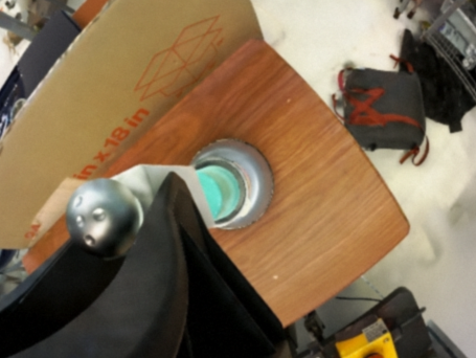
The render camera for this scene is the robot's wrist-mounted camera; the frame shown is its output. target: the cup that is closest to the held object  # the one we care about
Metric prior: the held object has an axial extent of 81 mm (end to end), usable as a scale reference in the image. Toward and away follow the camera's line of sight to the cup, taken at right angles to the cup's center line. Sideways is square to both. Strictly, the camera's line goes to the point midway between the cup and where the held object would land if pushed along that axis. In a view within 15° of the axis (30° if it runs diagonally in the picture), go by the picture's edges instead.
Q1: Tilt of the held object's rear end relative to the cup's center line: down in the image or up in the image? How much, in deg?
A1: 4° up

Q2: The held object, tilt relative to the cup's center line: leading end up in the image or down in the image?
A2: Down

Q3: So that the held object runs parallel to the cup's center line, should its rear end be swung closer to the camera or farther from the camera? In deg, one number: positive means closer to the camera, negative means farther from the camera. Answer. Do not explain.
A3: 0

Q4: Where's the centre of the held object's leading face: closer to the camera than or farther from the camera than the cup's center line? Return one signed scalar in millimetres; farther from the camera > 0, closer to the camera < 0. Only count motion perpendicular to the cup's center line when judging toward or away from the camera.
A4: 0
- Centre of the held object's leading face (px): (176,206)
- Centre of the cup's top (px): (193,200)
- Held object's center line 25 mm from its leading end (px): (158,209)

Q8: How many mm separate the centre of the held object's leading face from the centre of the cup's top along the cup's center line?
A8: Hard to tell from this far: probably 22 to 41 mm. A closer look would help.
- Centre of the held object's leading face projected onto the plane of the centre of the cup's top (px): (193,200)
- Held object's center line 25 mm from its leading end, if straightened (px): (159,212)
